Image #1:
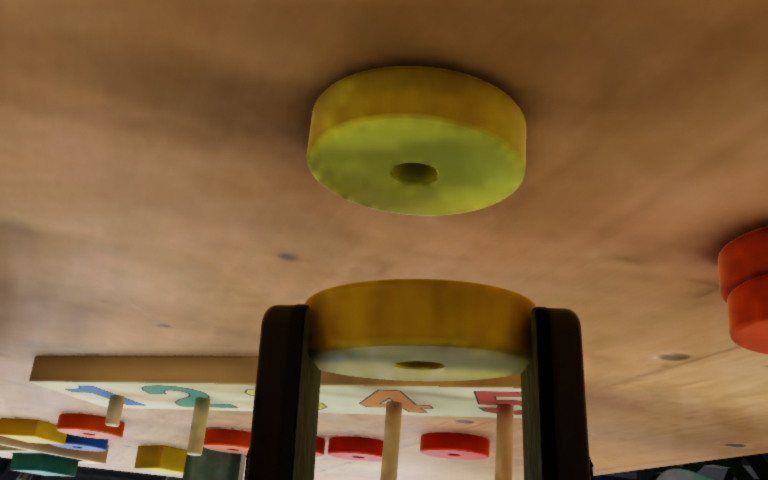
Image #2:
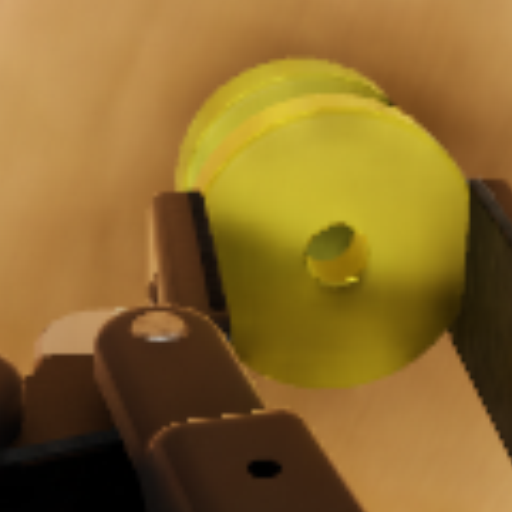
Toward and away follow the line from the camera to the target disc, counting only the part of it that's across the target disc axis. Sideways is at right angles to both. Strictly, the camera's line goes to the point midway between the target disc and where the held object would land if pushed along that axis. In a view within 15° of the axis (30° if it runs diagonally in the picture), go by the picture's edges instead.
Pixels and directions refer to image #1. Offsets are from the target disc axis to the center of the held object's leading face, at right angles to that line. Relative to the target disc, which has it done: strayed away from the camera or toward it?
away

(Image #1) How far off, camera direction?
3 mm too far from the camera.

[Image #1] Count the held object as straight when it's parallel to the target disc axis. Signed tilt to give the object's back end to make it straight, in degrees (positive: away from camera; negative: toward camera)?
-4°

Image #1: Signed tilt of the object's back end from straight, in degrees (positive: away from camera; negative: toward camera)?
+4°

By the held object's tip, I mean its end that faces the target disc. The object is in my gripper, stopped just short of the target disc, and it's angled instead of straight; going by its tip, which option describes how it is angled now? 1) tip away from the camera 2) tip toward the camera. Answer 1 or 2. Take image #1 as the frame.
2

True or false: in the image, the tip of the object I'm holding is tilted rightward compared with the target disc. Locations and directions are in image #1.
False

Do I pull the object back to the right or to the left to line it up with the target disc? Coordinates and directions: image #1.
left

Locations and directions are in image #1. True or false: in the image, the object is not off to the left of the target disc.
True

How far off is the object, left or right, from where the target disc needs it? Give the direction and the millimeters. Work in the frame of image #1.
2 mm right
